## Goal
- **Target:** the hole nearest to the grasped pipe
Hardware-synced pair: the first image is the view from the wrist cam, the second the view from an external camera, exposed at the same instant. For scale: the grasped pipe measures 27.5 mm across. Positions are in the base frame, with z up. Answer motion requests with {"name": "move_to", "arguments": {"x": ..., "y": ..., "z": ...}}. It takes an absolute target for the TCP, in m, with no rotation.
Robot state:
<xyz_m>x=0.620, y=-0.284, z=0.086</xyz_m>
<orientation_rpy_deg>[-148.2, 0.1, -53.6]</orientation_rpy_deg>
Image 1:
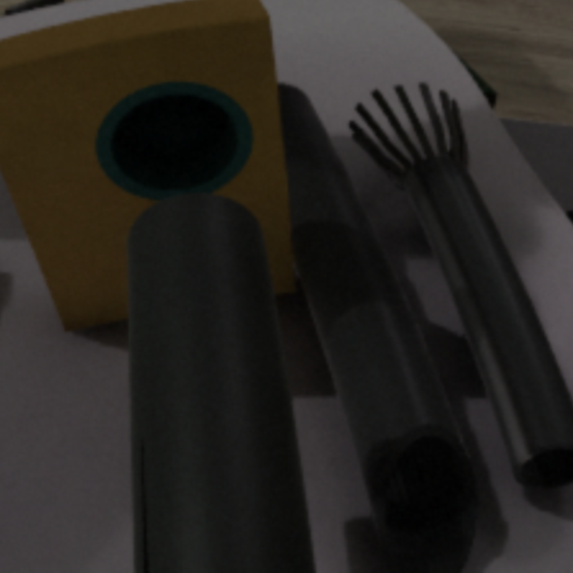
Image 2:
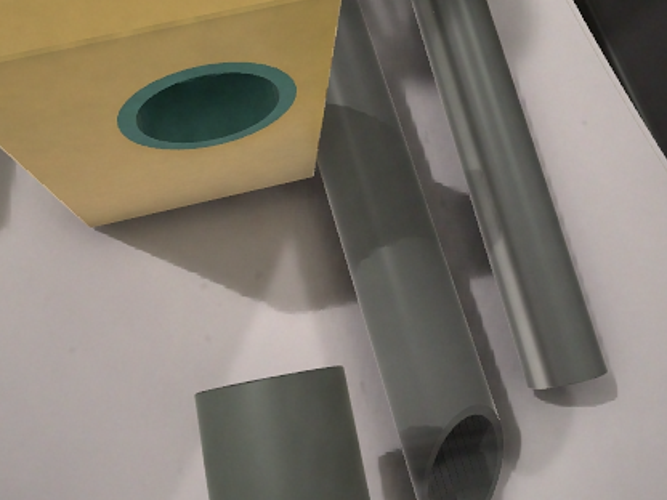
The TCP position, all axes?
x=0.620, y=-0.284, z=0.086
